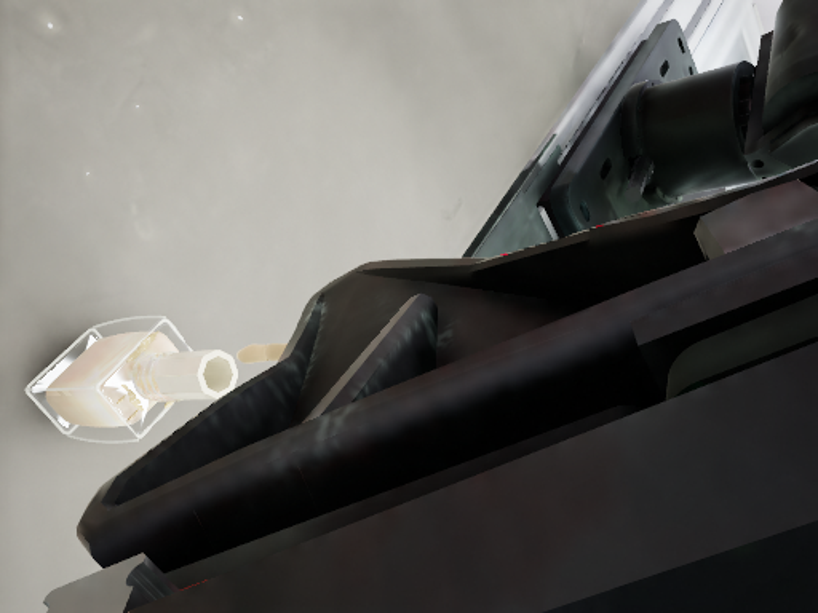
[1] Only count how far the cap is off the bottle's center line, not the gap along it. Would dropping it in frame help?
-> Yes
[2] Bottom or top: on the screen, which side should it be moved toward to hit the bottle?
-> bottom
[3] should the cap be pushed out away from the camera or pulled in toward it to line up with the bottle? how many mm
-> pushed out away from the camera, 7.9 mm
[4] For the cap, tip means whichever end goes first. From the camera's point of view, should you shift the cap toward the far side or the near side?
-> The far side
